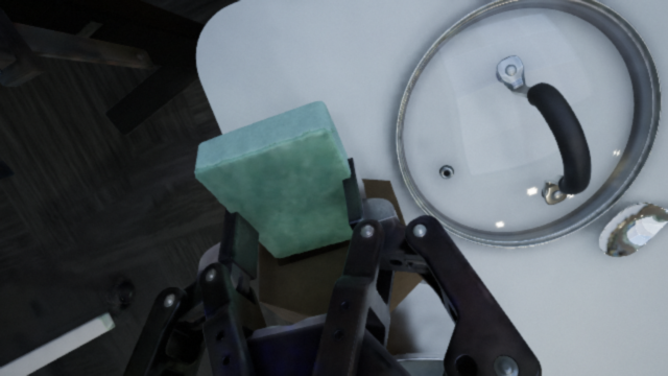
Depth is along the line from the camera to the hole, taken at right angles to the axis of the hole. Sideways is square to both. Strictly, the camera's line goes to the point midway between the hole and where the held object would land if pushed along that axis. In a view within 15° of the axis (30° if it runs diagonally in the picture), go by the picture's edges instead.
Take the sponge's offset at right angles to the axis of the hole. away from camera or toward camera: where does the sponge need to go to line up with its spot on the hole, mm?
toward camera, 1.6 mm

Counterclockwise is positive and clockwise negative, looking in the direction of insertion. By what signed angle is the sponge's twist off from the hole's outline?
-2°

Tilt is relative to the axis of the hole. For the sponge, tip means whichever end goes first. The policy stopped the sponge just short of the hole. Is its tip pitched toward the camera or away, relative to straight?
Its tip is pitched away from the camera.

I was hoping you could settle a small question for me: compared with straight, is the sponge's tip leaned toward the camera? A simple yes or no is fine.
No
